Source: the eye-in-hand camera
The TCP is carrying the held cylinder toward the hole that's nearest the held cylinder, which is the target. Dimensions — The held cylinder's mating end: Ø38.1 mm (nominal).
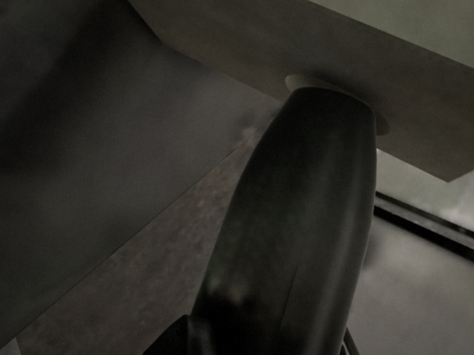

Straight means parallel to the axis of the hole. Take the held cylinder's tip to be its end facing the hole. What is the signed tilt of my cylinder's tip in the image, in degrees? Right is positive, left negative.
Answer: -11°

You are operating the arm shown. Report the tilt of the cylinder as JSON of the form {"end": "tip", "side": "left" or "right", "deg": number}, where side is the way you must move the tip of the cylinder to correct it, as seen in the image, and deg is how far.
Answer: {"end": "tip", "side": "right", "deg": 11}

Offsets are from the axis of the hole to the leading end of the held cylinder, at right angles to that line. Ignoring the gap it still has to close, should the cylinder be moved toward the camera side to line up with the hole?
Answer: No
